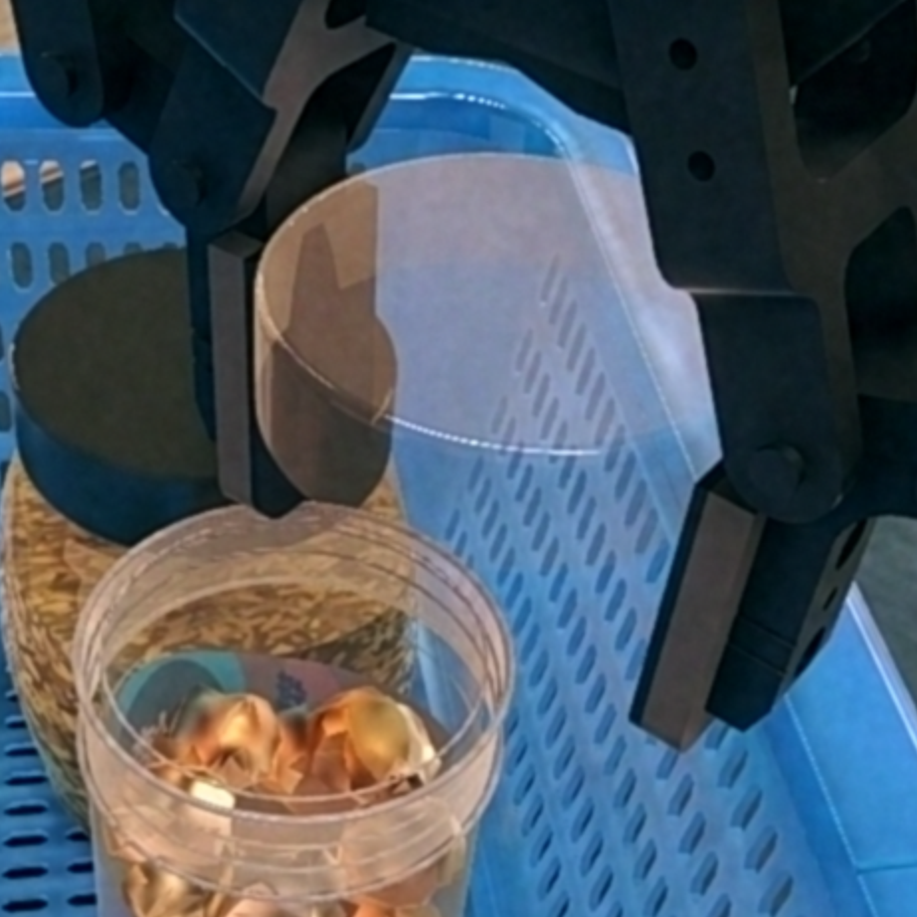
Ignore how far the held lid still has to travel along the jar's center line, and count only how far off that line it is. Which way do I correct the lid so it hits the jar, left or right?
left
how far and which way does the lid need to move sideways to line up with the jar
21.5 mm left
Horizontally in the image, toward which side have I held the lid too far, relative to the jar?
The right.
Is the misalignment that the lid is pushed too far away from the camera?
Yes
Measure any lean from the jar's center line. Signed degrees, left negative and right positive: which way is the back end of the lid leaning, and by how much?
-2°
